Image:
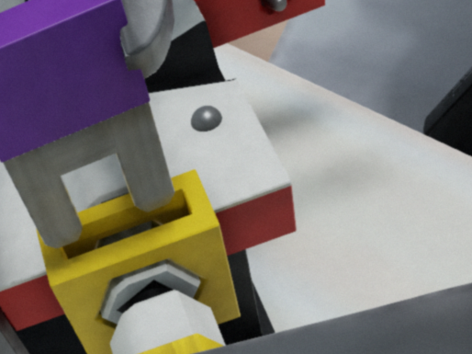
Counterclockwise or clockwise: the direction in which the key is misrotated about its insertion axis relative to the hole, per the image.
counterclockwise
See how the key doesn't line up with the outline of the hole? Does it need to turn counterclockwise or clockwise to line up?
clockwise
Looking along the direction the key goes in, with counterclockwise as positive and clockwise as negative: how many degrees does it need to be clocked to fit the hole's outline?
-2°
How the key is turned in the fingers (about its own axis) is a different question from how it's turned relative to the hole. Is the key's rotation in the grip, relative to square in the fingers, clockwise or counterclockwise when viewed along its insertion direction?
Counterclockwise
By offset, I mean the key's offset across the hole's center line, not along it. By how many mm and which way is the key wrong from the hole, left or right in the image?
1.9 mm left
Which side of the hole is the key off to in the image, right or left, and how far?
Left, 1.9 mm
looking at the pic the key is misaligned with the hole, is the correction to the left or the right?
to the right
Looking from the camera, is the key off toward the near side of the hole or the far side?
Near side
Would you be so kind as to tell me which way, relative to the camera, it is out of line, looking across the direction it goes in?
Toward the camera
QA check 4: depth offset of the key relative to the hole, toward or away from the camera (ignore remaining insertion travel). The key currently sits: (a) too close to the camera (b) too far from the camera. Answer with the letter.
a
